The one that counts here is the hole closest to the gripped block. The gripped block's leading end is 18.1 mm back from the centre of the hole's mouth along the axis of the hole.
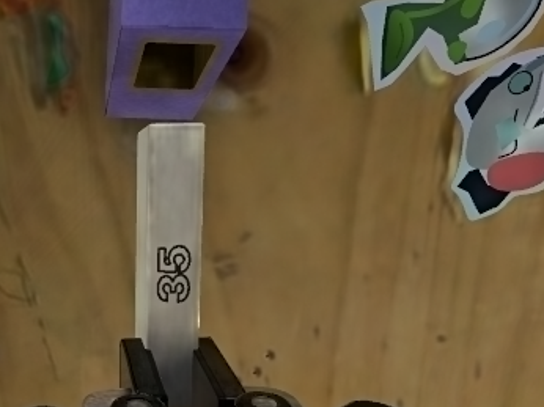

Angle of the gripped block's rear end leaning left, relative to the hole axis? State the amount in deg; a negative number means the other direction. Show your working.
Leading end at (168, 127)
50 mm back along its center line: (165, 312)
If it were straight, that would be at (162, 316)
The difference has a component of 2.8 px right
At about 3.79 px/mm, that's 2.8 / 3.79 = 0.7 mm
Its rear end leans asin(0.7 / 50) = 1° that way, so its leading end points left
=> -1
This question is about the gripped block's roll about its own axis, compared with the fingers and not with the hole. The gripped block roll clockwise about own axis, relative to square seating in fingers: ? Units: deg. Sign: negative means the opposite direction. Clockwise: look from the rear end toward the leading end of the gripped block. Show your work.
Across its leading end, its midline runs from (142, 127) to (195, 127)
Square in the fingers, that would run from (142, 127) to (195, 127)
So it's rolled about 0°
=> 0
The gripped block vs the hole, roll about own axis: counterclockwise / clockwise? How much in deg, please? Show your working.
Across its leading end, its midline runs from (142, 127) to (195, 127)
Matched to the hole, that would run from (142, 127) to (195, 127)
So it's rolled about 0°
=> 0 degrees
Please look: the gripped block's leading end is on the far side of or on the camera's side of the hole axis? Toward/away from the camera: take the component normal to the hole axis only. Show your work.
Leading end at (168, 127), hole at (171, 67)
Gap along the axis ≈ 18.1 mm
Pushed straight in, it lands at (171, 61)
Its miss has a component of 6.6 px towards the camera
Scale that way ≈ 1.65 px/mm
Offset = 6.6 / 1.65 = 4.0 mm
=> camera's side
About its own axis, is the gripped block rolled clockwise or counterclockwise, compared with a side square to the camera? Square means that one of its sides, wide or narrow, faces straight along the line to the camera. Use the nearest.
clockwise
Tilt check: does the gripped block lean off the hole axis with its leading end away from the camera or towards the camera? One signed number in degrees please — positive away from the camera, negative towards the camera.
-14
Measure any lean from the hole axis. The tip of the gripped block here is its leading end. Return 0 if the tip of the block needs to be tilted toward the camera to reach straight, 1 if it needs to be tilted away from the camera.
1
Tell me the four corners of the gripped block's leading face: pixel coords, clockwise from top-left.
(137, 131), (148, 123), (205, 122), (186, 131)
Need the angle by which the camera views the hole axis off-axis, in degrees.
66
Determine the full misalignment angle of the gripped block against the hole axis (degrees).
14
